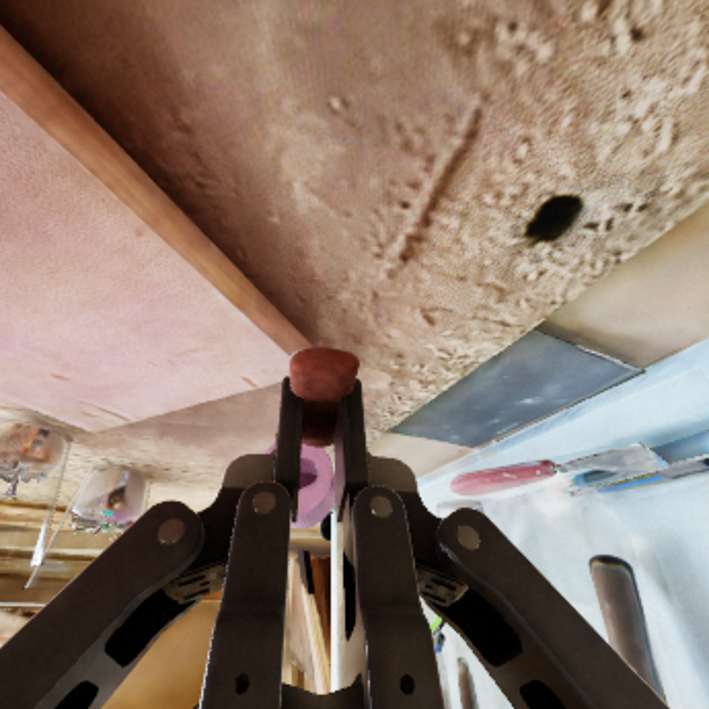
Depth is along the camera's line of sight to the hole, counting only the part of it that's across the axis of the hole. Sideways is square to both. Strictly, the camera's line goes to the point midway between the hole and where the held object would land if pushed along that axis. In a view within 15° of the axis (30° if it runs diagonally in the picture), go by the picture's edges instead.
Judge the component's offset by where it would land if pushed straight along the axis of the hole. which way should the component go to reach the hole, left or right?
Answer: left
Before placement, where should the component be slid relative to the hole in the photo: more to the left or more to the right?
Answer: It should be slid more to the left.
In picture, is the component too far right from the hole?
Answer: Yes
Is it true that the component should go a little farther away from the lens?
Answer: Yes
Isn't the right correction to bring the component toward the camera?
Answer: No
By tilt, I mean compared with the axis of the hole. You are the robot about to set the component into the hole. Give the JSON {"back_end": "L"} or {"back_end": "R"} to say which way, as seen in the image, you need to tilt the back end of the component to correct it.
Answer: {"back_end": "L"}
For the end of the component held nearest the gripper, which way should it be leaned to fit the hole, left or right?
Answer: left
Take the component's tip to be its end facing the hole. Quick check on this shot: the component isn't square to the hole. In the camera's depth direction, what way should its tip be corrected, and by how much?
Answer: Away from the camera, 5°
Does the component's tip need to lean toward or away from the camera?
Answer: It needs to lean away from the camera.
